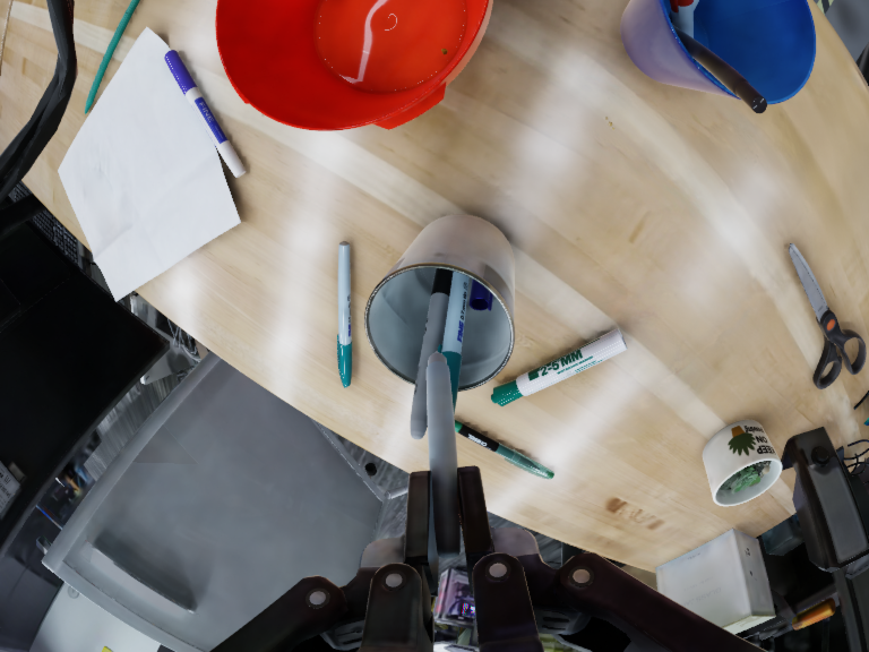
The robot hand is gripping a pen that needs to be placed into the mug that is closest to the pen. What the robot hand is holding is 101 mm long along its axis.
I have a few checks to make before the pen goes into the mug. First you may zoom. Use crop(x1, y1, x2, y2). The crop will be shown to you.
crop(340, 190, 620, 470)
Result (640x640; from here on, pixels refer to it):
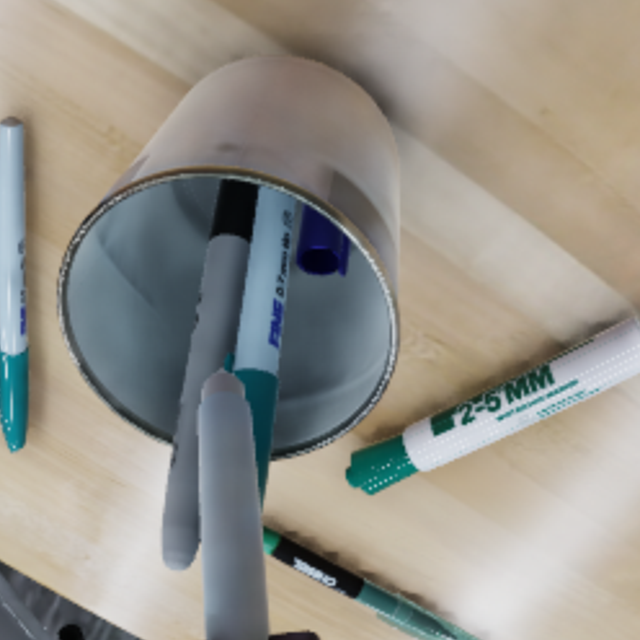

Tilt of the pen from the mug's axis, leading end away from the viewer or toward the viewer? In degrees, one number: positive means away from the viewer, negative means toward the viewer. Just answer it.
5

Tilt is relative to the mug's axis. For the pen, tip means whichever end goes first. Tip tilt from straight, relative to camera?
5° away from the camera.

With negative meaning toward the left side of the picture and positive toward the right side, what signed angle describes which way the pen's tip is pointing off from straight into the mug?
-12°

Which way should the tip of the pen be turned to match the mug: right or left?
Right

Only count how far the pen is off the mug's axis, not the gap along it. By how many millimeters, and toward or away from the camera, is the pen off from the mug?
4.5 mm away from the camera.

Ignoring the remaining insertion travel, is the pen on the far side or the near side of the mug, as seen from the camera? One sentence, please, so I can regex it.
It is on the far side.
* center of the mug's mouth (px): (222, 333)
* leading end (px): (221, 368)
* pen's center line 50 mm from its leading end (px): (232, 546)
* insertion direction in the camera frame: [0.20, -0.53, 0.82]
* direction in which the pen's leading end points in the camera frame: [-0.03, -0.52, 0.85]
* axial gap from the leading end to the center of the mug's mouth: 5.7 mm
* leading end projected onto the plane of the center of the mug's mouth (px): (226, 353)
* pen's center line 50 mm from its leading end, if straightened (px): (163, 546)
